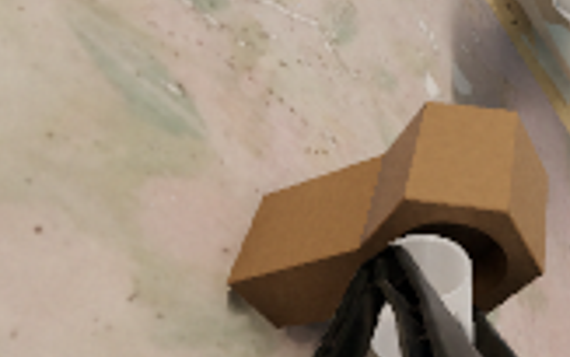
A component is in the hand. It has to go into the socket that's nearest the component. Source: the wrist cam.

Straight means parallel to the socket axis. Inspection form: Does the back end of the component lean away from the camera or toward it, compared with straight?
The back end leans 6° toward the camera.
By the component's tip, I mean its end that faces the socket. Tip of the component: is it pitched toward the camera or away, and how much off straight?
Away, 6°
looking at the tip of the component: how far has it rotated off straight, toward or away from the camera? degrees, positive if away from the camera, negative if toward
+6°
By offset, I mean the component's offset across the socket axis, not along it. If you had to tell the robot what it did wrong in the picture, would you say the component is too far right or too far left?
I'd say it's too far left.
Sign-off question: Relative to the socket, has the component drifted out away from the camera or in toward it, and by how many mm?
Out away from the camera, 2 mm
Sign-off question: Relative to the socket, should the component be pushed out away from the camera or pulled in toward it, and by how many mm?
In toward the camera, 2 mm
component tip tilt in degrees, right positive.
-7
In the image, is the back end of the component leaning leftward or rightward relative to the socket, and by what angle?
Rightward, 7°
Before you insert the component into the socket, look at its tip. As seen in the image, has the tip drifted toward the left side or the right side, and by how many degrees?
The left side, 7 degrees
